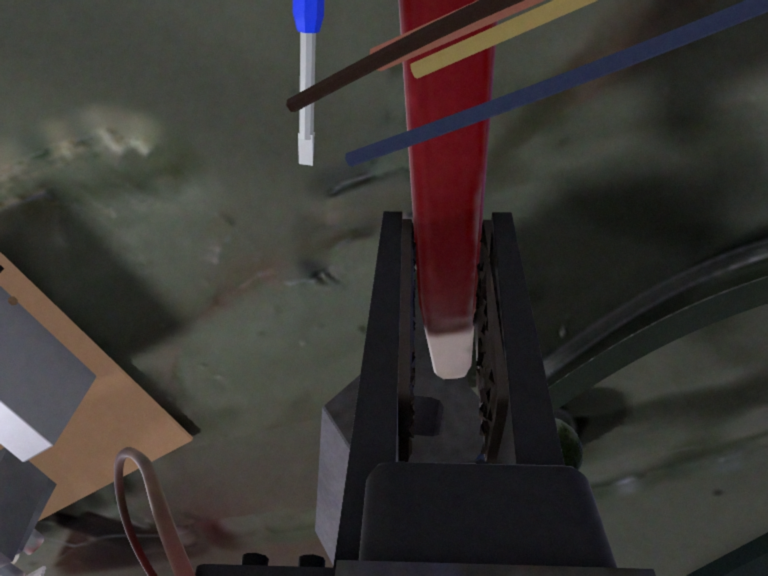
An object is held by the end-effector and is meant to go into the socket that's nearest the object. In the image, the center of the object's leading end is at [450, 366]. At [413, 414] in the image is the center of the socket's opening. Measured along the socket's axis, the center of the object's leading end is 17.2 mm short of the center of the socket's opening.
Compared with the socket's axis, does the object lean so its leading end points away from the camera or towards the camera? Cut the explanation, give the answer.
away

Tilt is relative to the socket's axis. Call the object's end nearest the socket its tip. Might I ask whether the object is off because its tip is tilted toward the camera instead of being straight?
No

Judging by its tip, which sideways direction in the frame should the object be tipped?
Left
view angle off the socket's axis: 49.2 deg
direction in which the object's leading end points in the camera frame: [0.07, 0.84, 0.53]
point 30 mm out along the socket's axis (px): [427, 317]
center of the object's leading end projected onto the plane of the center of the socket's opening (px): [441, 419]
